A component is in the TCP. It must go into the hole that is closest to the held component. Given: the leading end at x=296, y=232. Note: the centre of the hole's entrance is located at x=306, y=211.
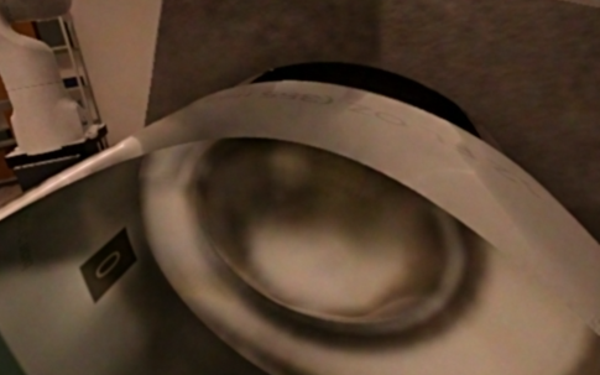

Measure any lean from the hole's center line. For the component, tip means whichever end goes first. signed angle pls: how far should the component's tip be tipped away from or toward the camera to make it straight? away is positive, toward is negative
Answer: +3°
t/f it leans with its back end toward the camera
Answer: false
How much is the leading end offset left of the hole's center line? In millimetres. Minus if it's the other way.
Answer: 0.4
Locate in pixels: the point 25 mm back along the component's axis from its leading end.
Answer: x=252, y=357
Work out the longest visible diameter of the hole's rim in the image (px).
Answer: 348 px
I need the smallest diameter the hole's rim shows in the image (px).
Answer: 257 px
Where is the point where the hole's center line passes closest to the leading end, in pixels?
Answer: x=297, y=235
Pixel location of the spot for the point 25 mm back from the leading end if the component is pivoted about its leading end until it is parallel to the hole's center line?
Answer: x=252, y=351
